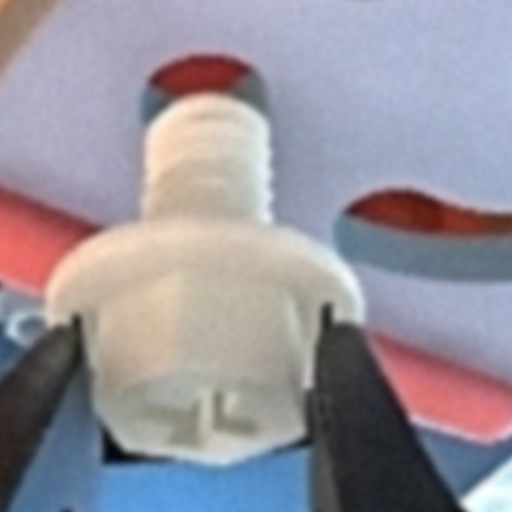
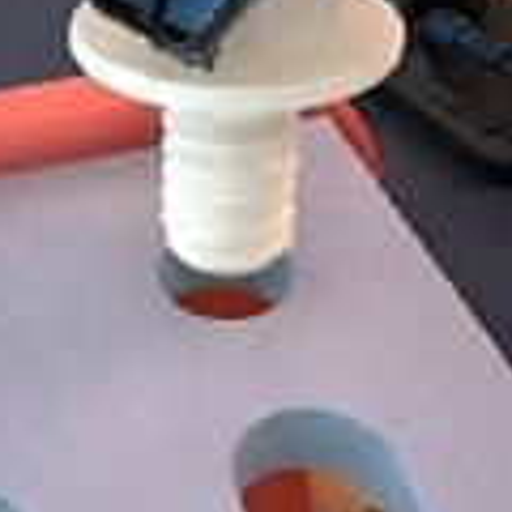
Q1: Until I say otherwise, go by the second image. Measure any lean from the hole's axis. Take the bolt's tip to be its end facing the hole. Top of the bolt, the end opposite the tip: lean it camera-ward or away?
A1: Camera-ward

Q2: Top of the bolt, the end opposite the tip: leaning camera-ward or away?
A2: Away

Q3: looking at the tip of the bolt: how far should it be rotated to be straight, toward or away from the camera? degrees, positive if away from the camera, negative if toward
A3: +8°
